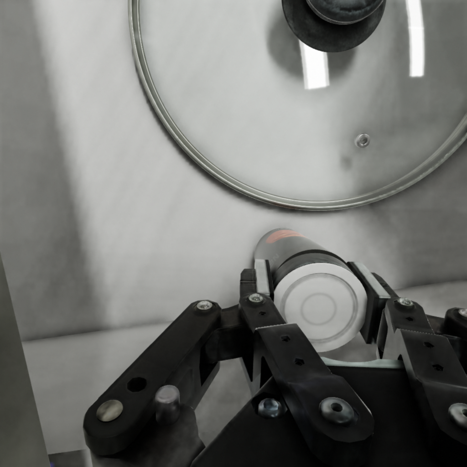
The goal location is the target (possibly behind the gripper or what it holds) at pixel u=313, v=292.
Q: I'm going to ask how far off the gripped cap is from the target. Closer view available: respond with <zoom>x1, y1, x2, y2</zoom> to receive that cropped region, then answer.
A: <zoom>200, 200, 390, 390</zoom>
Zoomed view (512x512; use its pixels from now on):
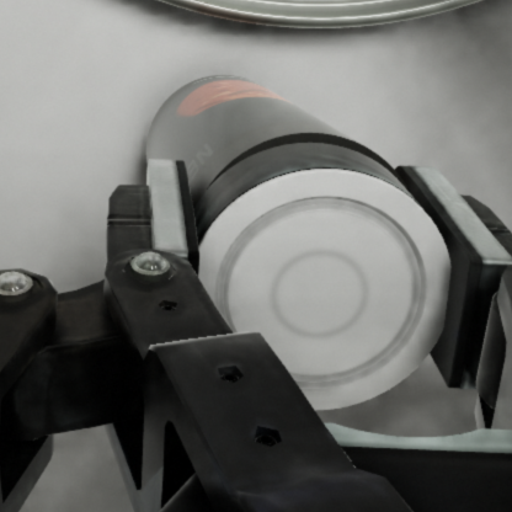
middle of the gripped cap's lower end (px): (302, 258)
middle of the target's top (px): (305, 248)
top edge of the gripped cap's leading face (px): (309, 142)
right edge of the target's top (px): (423, 247)
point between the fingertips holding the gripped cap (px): (281, 206)
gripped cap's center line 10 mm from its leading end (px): (315, 286)
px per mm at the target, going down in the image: 5.7
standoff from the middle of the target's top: 4 mm
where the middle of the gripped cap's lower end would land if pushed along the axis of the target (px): (295, 250)
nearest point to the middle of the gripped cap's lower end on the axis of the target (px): (312, 256)
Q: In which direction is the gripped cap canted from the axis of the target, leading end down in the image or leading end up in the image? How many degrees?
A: up, 7.3°
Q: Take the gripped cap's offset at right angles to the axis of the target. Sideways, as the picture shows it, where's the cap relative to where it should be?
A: Too far left
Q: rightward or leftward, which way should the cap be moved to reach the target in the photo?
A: rightward
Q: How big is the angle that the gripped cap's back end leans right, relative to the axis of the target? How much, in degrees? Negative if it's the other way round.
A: -2.5
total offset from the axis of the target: 2 mm
